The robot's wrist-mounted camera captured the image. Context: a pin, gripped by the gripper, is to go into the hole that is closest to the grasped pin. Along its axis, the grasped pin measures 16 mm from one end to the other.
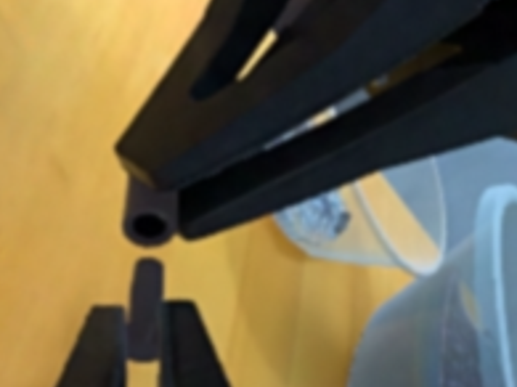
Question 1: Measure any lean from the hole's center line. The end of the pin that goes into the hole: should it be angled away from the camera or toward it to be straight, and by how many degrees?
Away from the camera, 10°
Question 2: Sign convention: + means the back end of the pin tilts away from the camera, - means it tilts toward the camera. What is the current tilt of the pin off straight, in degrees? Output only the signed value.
+10
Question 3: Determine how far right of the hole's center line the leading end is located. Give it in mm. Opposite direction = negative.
0.5
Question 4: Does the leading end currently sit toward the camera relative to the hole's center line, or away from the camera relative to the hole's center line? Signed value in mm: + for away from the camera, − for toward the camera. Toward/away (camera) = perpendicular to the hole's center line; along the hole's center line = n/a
4.3
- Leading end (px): (149, 265)
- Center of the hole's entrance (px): (148, 228)
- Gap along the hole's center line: 3.8 mm
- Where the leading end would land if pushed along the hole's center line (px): (150, 248)
